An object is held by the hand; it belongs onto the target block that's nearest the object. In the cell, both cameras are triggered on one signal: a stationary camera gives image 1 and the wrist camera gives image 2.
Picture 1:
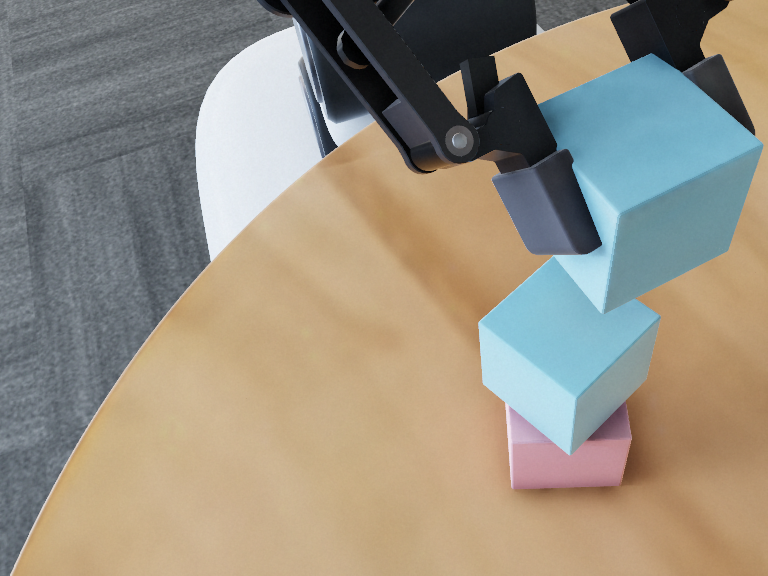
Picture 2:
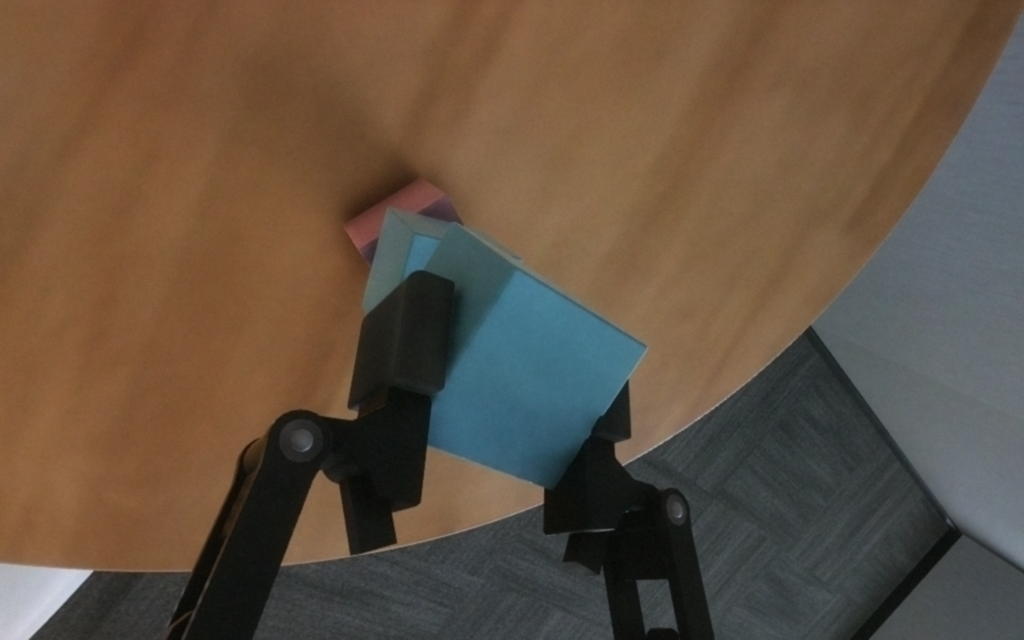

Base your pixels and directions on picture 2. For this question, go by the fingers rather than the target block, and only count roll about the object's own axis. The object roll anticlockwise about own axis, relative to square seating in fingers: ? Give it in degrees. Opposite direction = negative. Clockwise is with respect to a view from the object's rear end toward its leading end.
-8
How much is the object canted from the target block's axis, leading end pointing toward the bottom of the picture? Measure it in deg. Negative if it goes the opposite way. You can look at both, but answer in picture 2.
1
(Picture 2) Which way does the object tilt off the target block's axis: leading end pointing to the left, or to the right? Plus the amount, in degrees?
right, 1°
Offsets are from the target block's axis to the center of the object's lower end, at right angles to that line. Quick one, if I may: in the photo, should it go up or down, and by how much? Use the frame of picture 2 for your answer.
Down, 7.9 mm
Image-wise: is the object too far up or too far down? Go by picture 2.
Too far up
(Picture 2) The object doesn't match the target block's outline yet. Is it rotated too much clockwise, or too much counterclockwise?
It's rotated too much clockwise.
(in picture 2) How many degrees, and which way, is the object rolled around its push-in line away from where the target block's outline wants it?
16° clockwise.
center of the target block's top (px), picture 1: (568, 318)
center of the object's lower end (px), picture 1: (620, 233)
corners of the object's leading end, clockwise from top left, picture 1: (519, 215), (637, 159), (729, 251), (602, 316)
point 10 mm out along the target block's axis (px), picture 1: (570, 294)
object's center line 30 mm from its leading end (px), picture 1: (639, 126)
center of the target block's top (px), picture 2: (454, 302)
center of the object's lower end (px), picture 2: (473, 320)
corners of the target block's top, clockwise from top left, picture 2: (413, 231), (524, 258), (489, 363), (381, 348)
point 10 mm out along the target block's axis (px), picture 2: (467, 317)
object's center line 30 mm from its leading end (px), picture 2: (536, 390)
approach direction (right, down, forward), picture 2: [-0.39, -0.37, 0.84]
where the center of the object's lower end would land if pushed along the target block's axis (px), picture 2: (432, 275)
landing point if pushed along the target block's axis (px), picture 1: (609, 312)
